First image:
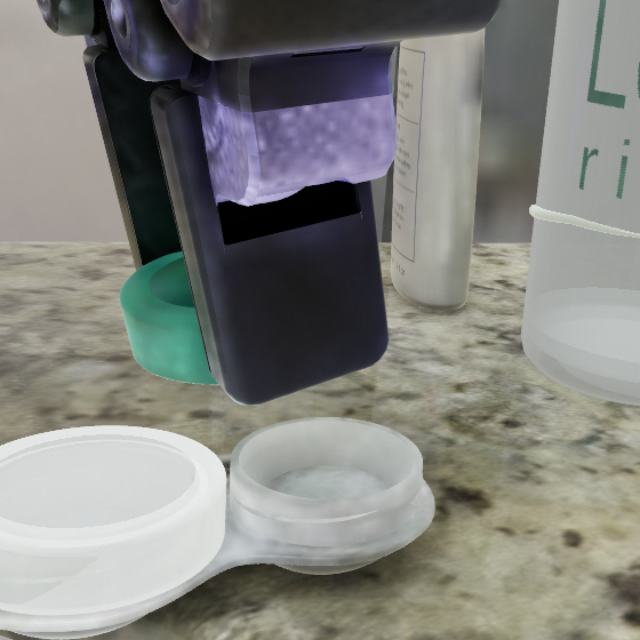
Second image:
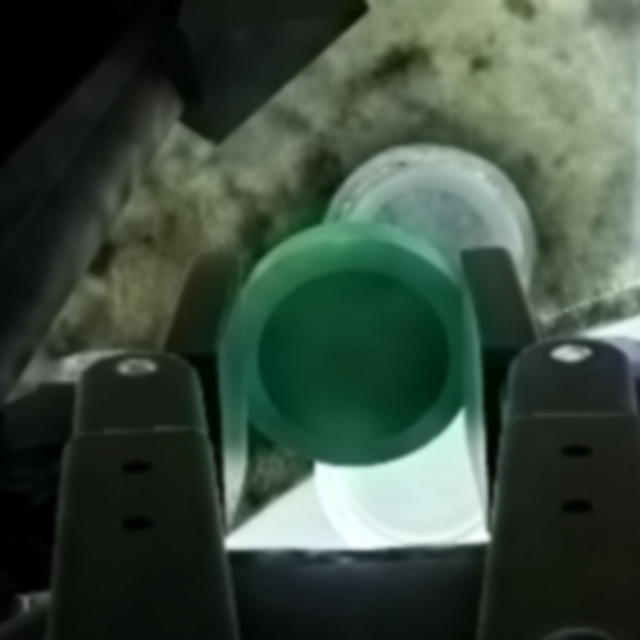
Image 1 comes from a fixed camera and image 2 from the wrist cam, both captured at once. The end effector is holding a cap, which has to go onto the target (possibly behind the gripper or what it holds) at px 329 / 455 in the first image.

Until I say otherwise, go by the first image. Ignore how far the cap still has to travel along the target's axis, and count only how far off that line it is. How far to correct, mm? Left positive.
-11.5 mm
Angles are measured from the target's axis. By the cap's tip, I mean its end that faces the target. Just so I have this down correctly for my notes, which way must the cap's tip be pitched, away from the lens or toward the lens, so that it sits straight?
Toward
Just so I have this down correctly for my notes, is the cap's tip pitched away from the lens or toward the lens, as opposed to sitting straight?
Away
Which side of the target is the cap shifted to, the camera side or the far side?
The far side, 6.4 mm.
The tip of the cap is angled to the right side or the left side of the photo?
It is angled to the right side.
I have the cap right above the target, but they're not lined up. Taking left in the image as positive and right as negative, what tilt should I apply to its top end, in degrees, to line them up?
-10°
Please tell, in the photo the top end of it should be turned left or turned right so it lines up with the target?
right
